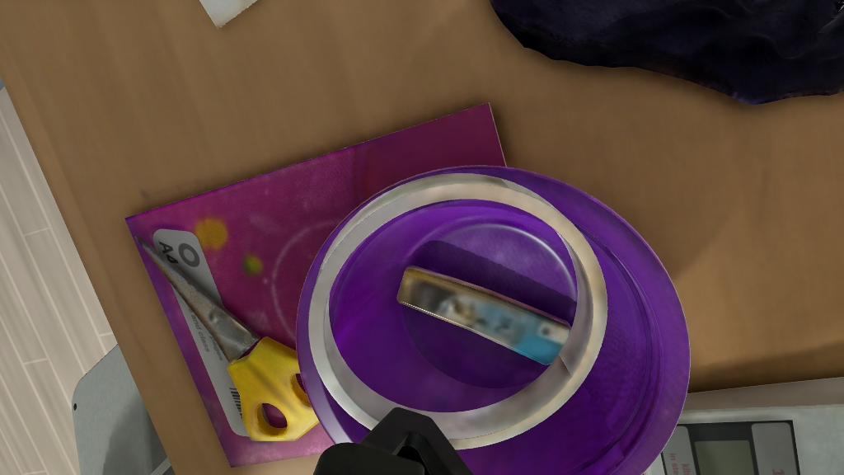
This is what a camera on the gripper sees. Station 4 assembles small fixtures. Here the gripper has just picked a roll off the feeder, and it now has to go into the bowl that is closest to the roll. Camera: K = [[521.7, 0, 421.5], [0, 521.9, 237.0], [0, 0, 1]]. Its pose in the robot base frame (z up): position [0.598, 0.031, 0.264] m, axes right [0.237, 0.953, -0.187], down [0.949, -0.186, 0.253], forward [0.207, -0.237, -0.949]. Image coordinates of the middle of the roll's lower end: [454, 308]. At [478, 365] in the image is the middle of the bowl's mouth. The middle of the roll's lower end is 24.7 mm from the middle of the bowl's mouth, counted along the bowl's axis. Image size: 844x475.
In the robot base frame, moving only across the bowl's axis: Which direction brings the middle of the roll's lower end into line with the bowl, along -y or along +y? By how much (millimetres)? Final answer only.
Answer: 1.4 mm -y

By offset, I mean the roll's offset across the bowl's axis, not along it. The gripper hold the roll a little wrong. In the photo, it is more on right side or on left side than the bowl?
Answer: Left side

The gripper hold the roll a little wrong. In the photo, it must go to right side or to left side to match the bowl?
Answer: Right side

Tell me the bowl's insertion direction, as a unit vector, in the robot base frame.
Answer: [0.00, 0.00, -1.00]

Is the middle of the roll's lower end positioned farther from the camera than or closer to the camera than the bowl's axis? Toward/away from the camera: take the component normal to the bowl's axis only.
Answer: Closer

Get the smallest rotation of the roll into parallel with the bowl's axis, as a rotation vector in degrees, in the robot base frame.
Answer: [13, -8, 0]

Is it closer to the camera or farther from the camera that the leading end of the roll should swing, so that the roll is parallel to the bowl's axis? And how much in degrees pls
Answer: 1° farther

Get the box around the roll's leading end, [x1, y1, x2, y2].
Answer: [314, 173, 591, 423]

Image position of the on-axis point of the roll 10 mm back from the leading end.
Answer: [458, 322]

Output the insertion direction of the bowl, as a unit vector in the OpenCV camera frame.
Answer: [0.19, -0.25, 0.95]

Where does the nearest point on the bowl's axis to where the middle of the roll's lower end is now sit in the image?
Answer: [472, 399]

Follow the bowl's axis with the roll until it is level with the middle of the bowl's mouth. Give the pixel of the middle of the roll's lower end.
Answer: [462, 284]

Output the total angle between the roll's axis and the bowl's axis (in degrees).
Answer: 15
